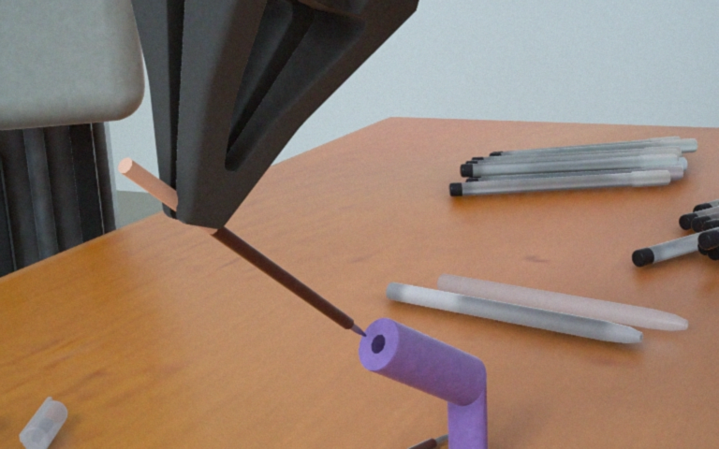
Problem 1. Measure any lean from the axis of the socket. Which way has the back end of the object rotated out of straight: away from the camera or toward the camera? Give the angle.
Toward the camera, 16°
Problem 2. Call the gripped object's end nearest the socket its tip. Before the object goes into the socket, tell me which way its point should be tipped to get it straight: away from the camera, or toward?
Toward
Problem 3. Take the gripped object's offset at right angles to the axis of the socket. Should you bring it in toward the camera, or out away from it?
In toward the camera
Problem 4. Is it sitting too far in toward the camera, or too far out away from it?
Too far out away from it
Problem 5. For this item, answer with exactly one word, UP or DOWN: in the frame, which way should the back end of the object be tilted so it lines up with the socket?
DOWN
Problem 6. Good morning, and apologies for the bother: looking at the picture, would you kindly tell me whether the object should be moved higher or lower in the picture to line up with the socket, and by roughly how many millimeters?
Lower, by 0.8 mm
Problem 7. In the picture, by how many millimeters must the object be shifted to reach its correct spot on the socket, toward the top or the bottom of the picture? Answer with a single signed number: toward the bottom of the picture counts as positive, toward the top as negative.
+0.8 mm
